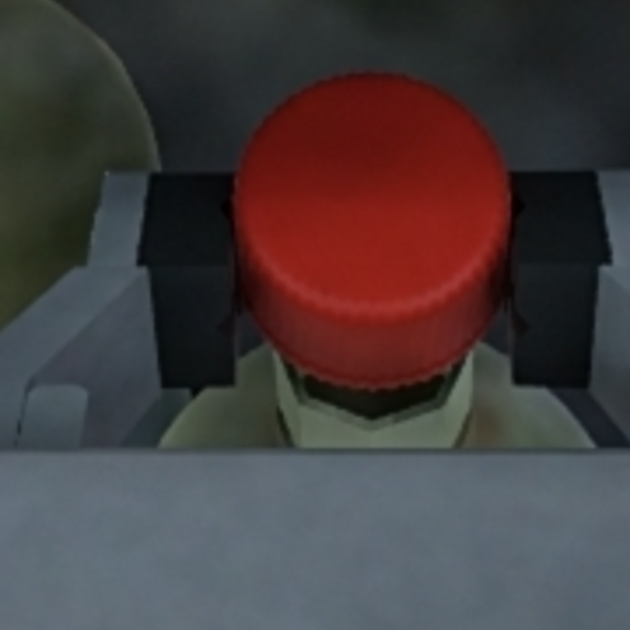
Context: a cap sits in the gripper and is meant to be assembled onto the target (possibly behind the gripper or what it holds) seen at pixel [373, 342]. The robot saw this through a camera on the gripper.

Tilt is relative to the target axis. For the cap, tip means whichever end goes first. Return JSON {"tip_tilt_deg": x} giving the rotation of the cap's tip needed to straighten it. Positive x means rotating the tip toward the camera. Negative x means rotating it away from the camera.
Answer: {"tip_tilt_deg": 13.1}
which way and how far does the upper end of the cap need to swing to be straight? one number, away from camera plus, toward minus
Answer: +13.1°
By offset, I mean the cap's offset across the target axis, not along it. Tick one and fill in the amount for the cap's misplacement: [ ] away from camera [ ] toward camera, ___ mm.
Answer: Toward camera, 6.7 mm
